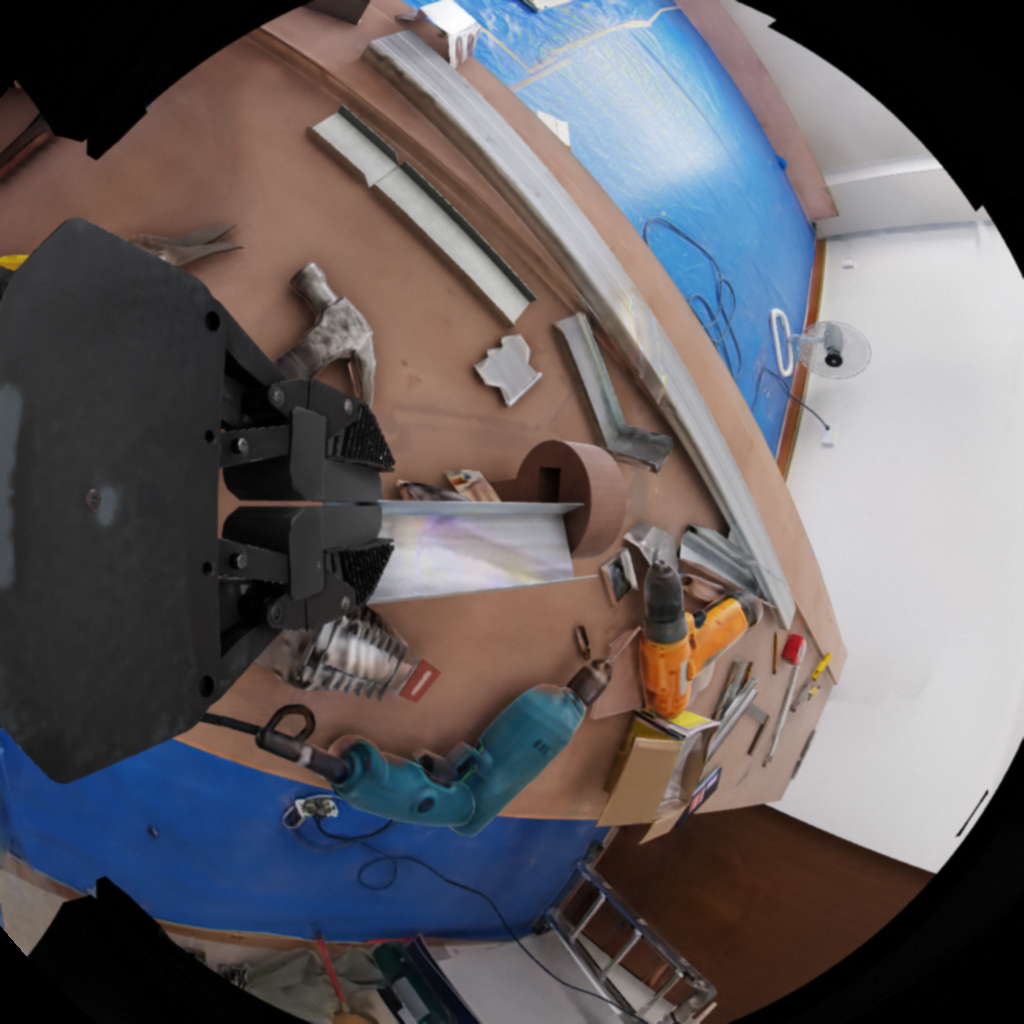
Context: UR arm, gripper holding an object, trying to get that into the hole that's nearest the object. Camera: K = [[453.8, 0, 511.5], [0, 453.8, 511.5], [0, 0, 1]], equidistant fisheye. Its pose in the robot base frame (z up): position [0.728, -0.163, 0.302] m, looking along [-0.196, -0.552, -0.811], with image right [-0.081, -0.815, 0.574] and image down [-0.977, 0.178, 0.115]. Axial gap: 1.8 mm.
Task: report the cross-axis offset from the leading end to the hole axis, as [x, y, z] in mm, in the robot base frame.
[21.9, -3.9, -34.5]

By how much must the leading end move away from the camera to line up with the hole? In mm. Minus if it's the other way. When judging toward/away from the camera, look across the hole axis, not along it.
+30.9

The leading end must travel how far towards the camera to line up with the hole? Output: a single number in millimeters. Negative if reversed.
-30.9

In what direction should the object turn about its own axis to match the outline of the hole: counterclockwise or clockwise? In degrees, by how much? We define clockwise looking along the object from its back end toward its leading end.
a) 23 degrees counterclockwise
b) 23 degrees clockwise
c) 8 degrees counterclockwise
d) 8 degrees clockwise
b

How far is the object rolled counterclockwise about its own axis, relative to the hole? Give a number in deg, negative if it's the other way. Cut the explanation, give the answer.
+23

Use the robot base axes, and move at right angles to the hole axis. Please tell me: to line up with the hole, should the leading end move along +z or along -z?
-z

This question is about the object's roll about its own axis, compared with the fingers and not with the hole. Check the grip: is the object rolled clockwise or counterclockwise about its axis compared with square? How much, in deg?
counterclockwise, 17 degrees

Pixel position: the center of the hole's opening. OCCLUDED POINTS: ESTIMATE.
[547, 500]

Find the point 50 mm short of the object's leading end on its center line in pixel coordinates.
[510, 547]

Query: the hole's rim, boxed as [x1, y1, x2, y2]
[535, 466, 560, 536]

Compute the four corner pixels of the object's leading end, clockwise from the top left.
[561, 513], [584, 503], [598, 575], [574, 581]

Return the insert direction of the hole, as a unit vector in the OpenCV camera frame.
[0.82, 0.00, 0.58]

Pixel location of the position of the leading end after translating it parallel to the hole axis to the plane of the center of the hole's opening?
[581, 543]

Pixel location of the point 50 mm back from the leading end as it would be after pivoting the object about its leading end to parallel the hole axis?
[510, 547]
